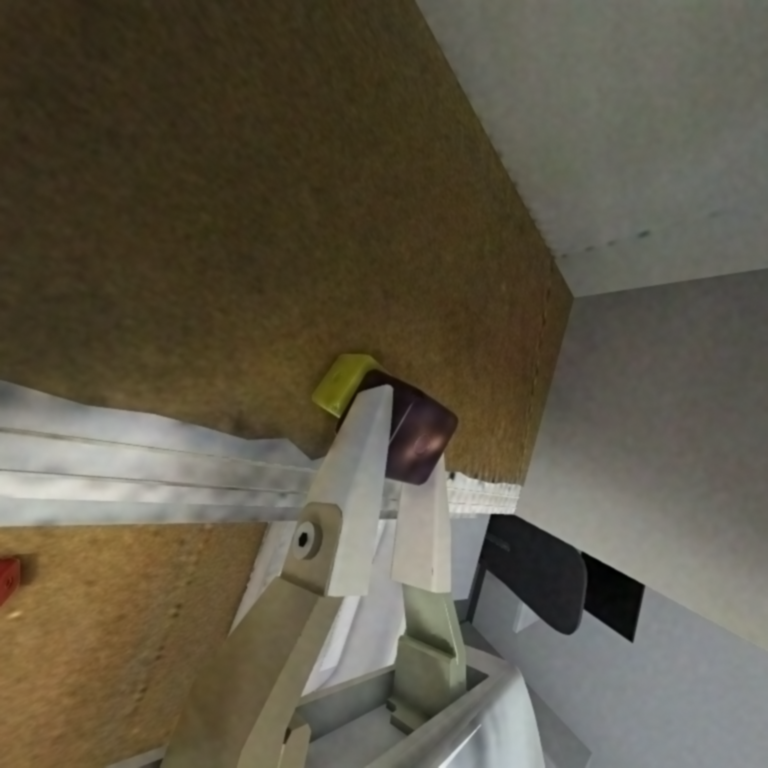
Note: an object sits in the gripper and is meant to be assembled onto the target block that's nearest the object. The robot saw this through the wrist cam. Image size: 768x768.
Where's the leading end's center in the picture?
(374, 410)
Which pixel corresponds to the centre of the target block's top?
(373, 398)
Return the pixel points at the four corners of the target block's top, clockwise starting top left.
(369, 354), (407, 389), (378, 439), (332, 408)
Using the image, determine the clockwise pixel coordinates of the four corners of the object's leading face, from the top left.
(368, 365), (411, 393), (380, 447), (330, 430)
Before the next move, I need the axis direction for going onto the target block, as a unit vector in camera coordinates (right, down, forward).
[-0.57, -0.10, 0.82]
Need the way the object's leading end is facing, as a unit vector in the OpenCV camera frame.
[-0.56, -0.30, 0.77]
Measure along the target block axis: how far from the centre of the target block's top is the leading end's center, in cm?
0.73 cm
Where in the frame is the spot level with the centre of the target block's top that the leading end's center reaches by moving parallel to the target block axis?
(367, 407)
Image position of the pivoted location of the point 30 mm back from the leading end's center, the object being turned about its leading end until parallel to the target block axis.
(414, 424)
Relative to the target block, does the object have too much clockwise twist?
No.
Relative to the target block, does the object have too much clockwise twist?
No.
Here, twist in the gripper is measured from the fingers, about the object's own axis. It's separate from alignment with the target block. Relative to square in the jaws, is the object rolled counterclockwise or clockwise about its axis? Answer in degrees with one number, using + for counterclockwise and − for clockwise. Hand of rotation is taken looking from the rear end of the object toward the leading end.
8
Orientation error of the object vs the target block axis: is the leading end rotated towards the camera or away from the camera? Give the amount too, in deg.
Towards, 5°
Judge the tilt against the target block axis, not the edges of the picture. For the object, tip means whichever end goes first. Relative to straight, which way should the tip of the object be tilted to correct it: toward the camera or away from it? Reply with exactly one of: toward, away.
away
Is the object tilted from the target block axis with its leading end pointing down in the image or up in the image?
Up
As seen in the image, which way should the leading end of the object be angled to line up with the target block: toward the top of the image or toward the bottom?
bottom
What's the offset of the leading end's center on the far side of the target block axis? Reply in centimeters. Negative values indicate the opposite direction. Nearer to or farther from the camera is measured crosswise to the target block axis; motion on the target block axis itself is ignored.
-0.21
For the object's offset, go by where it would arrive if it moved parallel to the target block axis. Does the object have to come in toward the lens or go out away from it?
out
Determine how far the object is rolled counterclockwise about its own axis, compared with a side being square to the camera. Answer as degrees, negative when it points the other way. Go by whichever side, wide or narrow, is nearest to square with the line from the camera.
7
